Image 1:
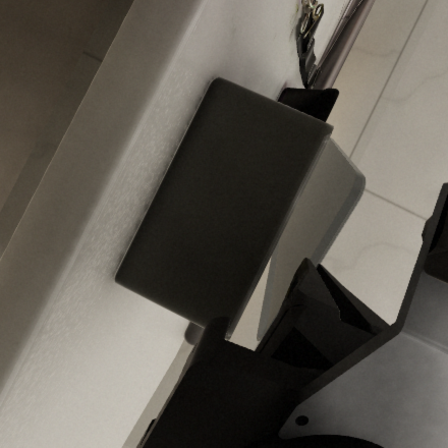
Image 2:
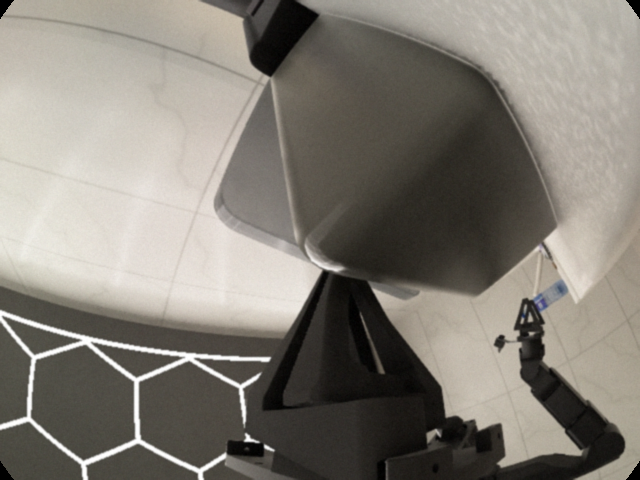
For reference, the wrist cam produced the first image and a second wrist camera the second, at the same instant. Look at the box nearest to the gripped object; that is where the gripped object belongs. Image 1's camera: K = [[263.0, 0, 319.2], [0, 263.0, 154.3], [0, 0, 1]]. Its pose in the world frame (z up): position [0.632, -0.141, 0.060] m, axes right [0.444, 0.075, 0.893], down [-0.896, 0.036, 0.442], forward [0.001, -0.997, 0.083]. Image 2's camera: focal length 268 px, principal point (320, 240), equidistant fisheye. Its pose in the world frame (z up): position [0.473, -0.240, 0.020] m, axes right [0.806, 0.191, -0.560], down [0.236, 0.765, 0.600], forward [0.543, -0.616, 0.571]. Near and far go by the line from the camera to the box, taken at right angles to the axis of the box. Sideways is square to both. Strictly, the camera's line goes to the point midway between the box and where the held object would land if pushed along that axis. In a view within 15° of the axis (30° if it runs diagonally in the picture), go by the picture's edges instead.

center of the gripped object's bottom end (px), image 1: (302, 207)
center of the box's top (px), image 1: (288, 200)
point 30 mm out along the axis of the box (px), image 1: (317, 213)
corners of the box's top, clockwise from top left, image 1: (315, 136), (337, 123), (223, 352), (267, 232)
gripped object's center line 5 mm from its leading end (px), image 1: (306, 209)
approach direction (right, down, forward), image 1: [-0.89, -0.44, -0.08]
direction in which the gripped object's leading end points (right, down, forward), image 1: [-0.87, -0.47, -0.16]
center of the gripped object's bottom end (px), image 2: (333, 158)
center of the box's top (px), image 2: (365, 164)
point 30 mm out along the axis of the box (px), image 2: (339, 194)
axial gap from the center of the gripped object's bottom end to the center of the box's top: 17.9 mm
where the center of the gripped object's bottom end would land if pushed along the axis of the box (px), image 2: (347, 141)
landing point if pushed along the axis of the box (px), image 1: (286, 200)
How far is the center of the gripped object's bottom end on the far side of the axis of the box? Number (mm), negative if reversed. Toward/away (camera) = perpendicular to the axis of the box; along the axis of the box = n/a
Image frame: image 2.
19.1
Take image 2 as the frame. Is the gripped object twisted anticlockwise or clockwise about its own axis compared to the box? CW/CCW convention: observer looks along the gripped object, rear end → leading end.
anticlockwise
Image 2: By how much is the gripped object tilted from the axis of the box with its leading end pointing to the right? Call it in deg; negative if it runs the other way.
4
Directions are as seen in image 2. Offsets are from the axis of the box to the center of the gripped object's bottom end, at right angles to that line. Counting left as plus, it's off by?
20.5 mm
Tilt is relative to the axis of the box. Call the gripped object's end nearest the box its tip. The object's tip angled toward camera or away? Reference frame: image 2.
toward
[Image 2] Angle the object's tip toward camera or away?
away
